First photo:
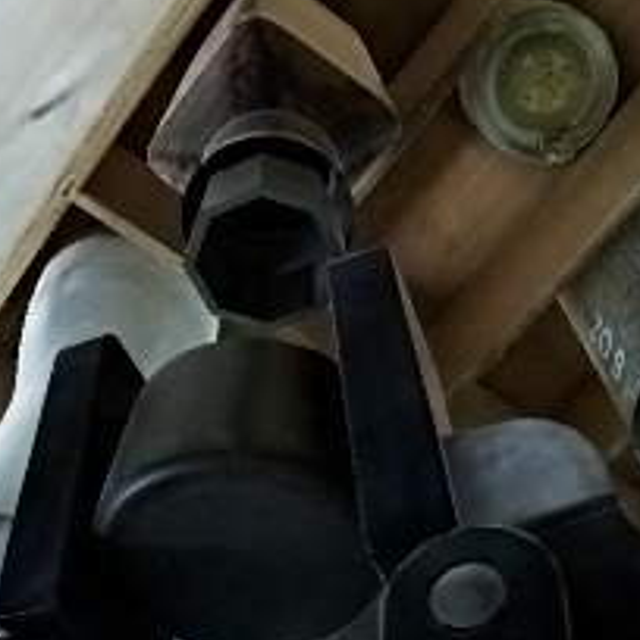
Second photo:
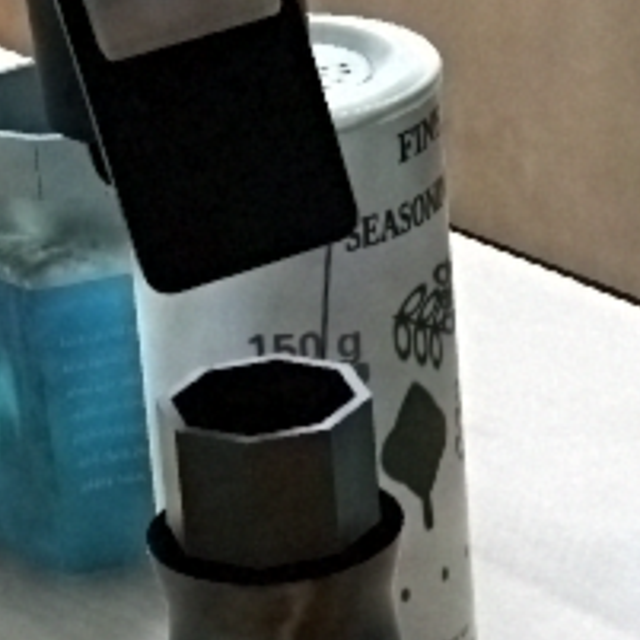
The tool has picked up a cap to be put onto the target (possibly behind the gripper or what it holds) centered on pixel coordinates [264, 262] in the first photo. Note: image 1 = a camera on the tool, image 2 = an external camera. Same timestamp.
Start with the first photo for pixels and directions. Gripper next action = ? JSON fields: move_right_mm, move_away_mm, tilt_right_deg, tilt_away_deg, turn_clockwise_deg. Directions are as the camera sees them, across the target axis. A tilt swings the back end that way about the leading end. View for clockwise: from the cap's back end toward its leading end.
{"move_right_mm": -0.3, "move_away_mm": -5.9, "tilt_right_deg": 1, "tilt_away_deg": -1, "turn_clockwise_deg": 0}

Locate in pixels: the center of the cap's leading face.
(254, 443)

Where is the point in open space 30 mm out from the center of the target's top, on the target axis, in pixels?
(255, 386)

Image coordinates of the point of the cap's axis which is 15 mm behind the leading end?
(245, 543)

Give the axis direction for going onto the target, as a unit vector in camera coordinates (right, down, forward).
[0.10, -0.34, 0.94]

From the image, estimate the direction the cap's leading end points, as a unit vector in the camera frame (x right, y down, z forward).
[0.11, -0.35, 0.93]

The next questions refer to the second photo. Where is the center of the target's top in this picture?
(263, 397)

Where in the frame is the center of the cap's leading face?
(178, 101)

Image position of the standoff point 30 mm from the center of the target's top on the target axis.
(239, 122)

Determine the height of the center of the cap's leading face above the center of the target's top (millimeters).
32.2 mm

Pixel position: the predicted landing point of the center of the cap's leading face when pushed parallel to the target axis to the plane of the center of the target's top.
(206, 396)

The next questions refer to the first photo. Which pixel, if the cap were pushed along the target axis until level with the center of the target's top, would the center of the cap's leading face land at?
(264, 300)

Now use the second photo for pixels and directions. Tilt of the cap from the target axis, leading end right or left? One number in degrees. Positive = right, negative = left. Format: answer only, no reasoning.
0.8
